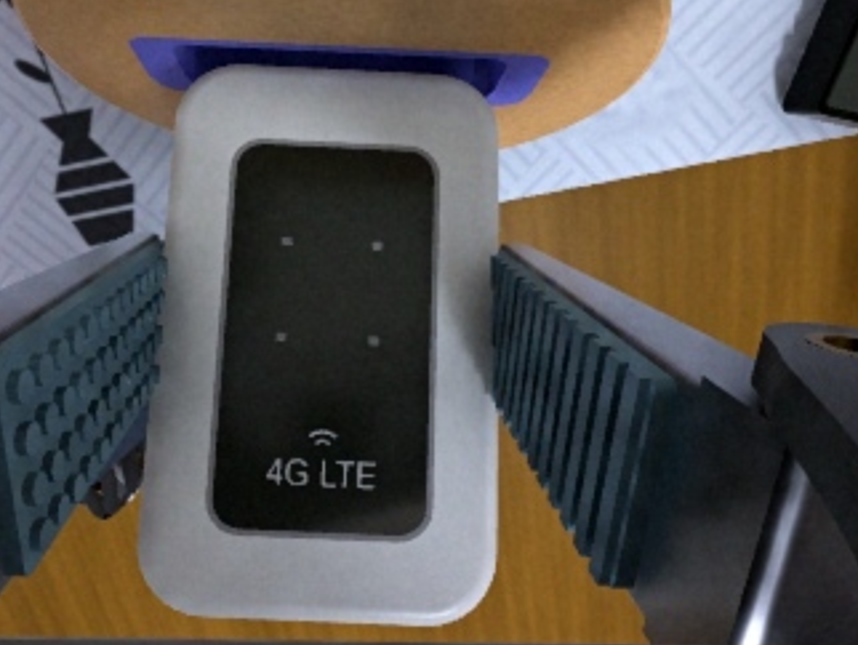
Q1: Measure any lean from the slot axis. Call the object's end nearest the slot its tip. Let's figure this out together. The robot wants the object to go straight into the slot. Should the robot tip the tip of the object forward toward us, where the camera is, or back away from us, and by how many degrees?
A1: Forward toward us, 7 degrees.

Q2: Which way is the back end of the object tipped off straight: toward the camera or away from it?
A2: The back end is tipped toward the camera.

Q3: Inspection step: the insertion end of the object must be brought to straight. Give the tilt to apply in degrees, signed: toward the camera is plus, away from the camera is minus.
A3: 7°
